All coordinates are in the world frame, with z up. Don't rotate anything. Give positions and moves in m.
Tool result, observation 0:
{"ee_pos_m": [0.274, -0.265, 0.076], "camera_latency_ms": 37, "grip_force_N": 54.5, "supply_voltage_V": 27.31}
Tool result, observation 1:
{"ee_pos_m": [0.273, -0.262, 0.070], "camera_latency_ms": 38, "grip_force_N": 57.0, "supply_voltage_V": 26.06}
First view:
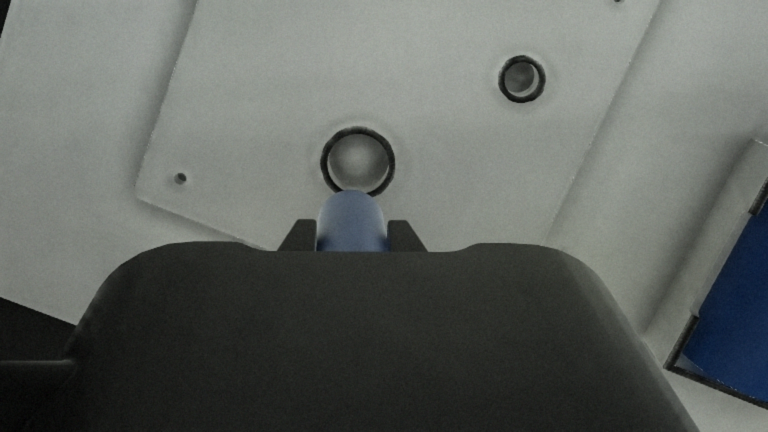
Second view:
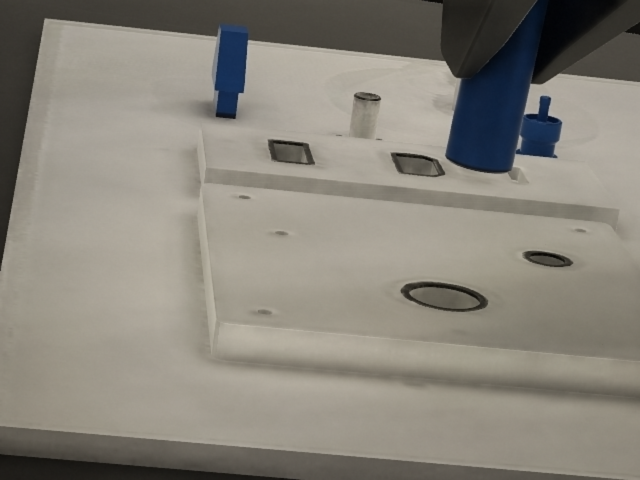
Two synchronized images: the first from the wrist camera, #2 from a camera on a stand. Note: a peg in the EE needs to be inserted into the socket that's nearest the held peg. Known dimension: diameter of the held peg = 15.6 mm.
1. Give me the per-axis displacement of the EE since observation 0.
[-0.001, 0.003, -0.006]

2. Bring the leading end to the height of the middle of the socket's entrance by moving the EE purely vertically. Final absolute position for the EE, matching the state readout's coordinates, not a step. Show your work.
Now at [0.273, -0.262, 0.070]
Move by [0.000, 0.000, -0.034]
x: 0.273 + 0.000 = 0.273
y: -0.262 + 0.000 = -0.262
z: 0.070 - 0.034 = 0.036
Answer: [0.273, -0.262, 0.036]

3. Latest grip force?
57.0 N
